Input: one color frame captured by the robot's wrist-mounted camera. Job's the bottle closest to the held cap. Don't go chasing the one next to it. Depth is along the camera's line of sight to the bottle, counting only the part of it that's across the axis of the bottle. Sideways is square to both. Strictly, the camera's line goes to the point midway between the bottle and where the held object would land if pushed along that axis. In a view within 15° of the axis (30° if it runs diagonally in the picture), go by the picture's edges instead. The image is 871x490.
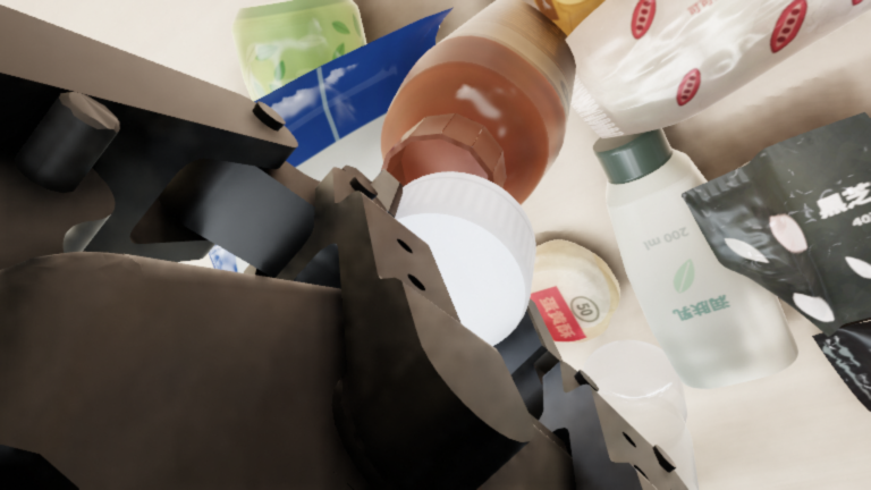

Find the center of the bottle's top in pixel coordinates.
(436, 192)
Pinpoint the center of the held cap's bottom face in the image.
(457, 242)
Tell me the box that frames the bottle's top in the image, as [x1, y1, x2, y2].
[378, 133, 496, 245]
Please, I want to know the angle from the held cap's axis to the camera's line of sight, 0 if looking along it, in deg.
32
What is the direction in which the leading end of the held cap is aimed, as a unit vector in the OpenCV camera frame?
[0.21, -0.49, 0.84]
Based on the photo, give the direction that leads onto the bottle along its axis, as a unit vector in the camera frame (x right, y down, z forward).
[0.25, -0.49, 0.83]
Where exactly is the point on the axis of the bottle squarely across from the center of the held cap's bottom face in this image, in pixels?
(420, 218)
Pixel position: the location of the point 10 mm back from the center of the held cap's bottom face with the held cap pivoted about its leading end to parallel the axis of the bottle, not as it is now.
(447, 263)
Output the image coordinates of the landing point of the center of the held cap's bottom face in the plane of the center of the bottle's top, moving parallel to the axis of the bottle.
(469, 214)
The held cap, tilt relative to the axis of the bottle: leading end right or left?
Left
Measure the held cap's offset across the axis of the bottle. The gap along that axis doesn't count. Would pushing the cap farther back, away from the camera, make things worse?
Yes
